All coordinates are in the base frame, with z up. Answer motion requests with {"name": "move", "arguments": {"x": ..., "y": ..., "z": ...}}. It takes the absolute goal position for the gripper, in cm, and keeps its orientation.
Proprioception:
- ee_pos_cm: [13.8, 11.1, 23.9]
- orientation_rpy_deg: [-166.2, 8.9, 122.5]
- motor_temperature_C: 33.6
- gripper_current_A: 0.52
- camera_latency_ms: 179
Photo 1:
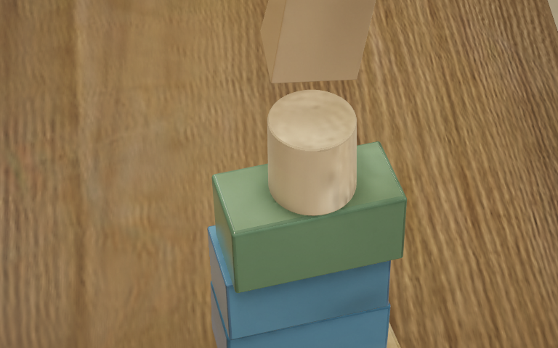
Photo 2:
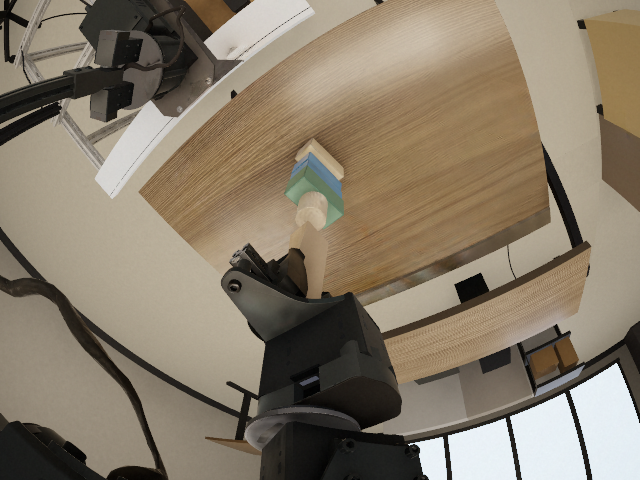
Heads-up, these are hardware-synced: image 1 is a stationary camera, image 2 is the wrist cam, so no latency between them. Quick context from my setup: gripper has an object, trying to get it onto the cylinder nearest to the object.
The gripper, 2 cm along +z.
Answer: {"name": "move", "arguments": {"x": 13.8, "y": 11.1, "z": 25.9}}

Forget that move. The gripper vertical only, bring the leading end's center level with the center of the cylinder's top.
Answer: {"name": "move", "arguments": {"x": 13.8, "y": 11.1, "z": 21.2}}
